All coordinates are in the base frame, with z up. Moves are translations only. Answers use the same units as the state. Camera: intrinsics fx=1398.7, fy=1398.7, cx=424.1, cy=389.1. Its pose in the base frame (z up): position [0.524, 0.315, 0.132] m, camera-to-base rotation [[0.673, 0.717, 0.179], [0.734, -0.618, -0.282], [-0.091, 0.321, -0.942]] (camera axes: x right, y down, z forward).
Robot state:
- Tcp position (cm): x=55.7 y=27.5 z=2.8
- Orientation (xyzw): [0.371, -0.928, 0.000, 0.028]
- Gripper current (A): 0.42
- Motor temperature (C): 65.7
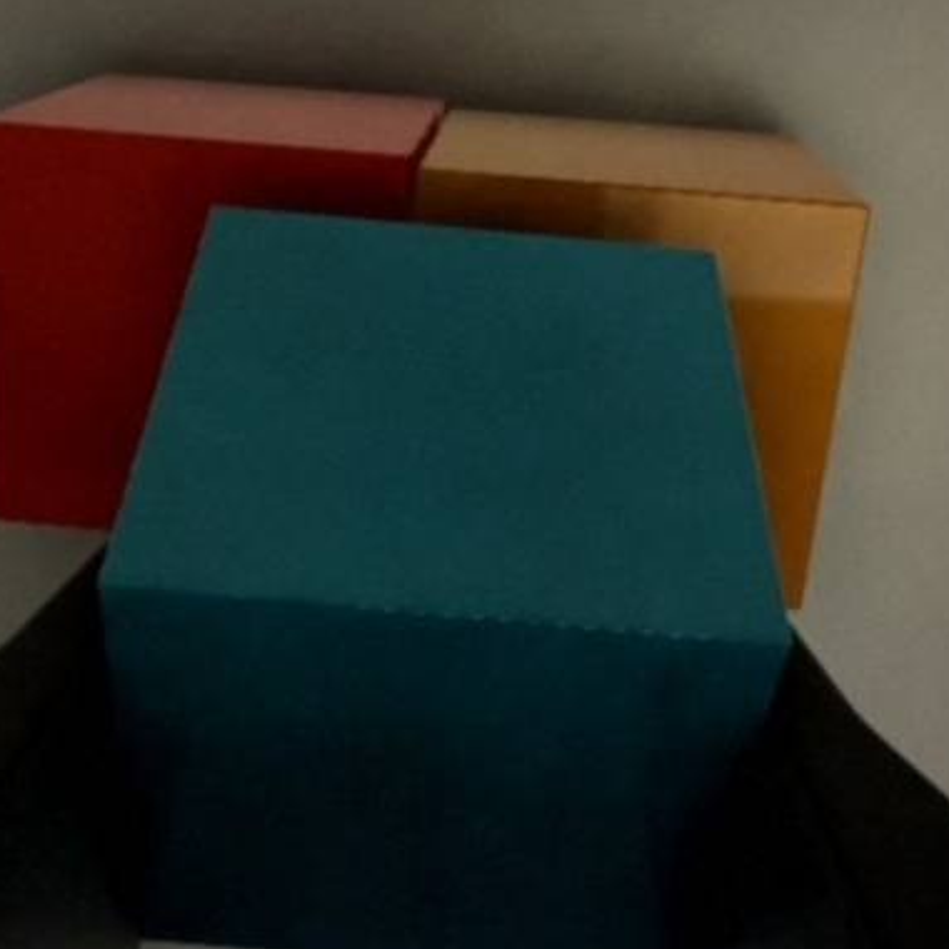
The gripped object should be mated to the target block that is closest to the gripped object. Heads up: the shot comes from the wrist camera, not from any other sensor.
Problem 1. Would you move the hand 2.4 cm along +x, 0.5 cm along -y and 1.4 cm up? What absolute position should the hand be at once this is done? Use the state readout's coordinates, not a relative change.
x=58.1 y=27.0 z=4.2
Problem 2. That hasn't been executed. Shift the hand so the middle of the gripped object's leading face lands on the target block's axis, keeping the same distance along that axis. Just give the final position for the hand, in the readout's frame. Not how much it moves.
x=56.8 y=28.6 z=2.8
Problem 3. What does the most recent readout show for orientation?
[0.371, -0.928, 0.000, 0.028]
